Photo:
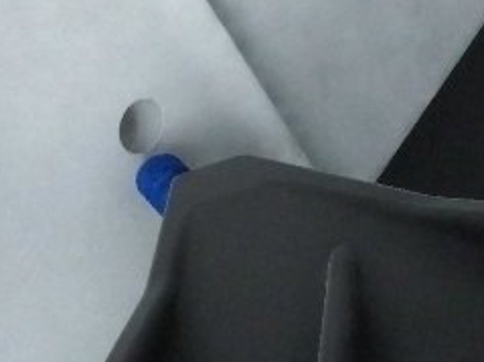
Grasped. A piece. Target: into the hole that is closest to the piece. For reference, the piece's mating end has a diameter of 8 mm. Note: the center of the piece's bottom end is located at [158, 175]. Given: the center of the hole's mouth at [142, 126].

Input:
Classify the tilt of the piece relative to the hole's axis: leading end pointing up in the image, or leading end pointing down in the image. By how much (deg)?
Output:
Up, 13°

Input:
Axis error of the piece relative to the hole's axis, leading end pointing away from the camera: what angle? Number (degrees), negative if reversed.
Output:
11

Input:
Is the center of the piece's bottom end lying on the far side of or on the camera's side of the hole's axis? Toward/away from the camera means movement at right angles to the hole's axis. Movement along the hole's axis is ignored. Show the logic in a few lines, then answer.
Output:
Leading end at [158, 175], hole at [142, 126]
Gap along the axis ≈ 4.5 mm
Pushed straight in, it lands at [140, 167]
Its miss has a component of 14.2 px away from the camera
Scale that way ≈ 4.55 px/mm
Offset = 14.2 / 4.55 = 3.1 mm
Answer: Far side

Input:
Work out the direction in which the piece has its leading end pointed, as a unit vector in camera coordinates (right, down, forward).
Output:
[-0.46, -0.36, 0.81]

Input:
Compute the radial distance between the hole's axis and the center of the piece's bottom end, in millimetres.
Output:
7.0 mm

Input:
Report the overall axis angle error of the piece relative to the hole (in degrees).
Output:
17°
